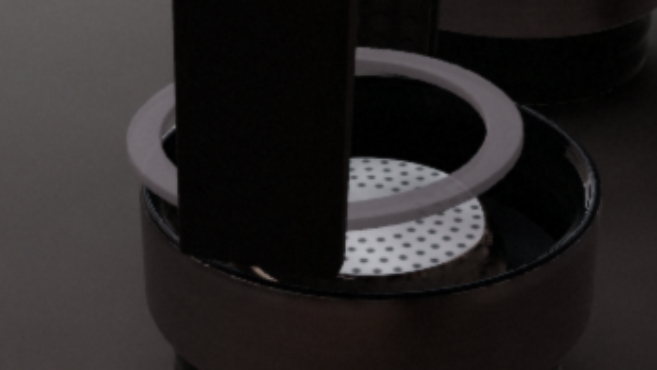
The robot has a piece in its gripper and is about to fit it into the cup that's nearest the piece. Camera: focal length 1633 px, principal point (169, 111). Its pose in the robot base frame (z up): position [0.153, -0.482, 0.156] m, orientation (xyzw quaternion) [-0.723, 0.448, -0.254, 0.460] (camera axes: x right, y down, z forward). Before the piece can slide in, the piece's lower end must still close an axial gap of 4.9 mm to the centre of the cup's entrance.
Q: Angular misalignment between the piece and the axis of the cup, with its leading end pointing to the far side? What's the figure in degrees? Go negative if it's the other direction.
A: -1
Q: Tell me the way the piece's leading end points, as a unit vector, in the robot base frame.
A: [-0.01, -0.04, -1.00]
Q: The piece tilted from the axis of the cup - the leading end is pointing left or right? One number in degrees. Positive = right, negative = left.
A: 2
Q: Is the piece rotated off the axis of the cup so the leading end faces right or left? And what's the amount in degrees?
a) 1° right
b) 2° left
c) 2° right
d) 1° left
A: c
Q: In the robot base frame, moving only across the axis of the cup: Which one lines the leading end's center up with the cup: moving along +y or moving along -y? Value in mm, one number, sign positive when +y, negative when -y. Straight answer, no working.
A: -7.0
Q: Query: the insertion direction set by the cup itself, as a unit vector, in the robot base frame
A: [0.00, 0.00, -1.00]
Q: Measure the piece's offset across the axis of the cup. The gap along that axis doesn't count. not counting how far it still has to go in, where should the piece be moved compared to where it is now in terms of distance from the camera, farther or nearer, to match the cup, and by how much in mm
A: nearer, 2.2 mm
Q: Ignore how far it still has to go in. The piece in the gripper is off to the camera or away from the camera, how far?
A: Away from the camera, 2.2 mm.
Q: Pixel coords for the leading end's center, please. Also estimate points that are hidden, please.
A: (322, 136)
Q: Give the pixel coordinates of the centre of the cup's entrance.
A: (367, 172)
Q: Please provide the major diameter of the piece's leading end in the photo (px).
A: 397 px
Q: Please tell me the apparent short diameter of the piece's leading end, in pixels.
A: 176 px
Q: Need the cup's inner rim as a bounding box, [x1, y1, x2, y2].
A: [150, 79, 589, 289]
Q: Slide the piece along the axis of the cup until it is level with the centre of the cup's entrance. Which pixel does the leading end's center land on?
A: (322, 165)
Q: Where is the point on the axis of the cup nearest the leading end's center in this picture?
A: (367, 143)
